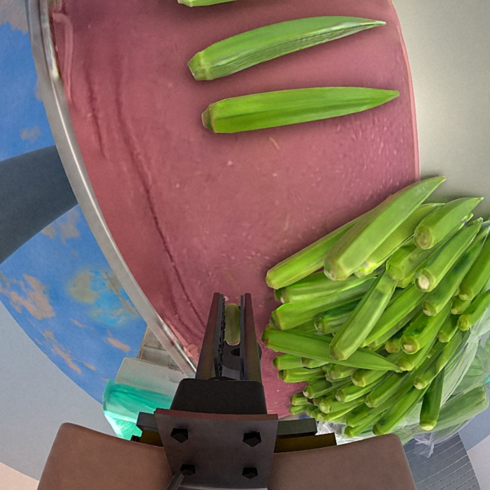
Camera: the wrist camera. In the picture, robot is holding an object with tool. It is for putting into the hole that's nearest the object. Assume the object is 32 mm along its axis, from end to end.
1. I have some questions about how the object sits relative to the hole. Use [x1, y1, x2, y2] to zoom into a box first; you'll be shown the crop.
[190, 290, 290, 390]
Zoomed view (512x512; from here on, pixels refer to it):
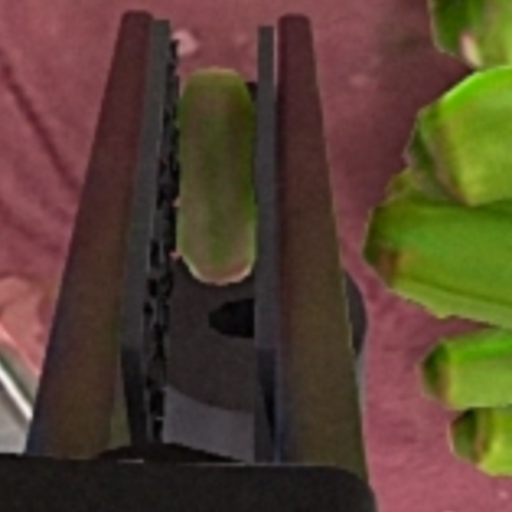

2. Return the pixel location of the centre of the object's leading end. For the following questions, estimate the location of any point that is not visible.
(221, 270)

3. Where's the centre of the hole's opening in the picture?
(252, 318)

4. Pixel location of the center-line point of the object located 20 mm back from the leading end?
(211, 153)

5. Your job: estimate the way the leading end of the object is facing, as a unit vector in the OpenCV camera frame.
[0.04, 0.96, 0.28]

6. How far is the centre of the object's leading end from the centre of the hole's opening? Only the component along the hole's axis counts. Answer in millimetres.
23 mm

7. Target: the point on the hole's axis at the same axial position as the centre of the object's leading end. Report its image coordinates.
(245, 226)

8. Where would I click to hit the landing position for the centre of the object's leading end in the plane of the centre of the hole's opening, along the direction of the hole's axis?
(230, 361)

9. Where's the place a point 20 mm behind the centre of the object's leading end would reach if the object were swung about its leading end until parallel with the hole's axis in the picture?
(212, 175)

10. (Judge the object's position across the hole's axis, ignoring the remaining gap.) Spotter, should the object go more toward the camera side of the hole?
No

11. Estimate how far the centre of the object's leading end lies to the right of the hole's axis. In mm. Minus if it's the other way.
-4

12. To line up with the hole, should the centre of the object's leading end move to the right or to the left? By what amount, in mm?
4 mm right

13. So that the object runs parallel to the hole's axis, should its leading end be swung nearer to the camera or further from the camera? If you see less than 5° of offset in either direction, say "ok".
Further

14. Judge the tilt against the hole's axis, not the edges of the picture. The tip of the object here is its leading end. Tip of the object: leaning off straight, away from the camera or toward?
Toward
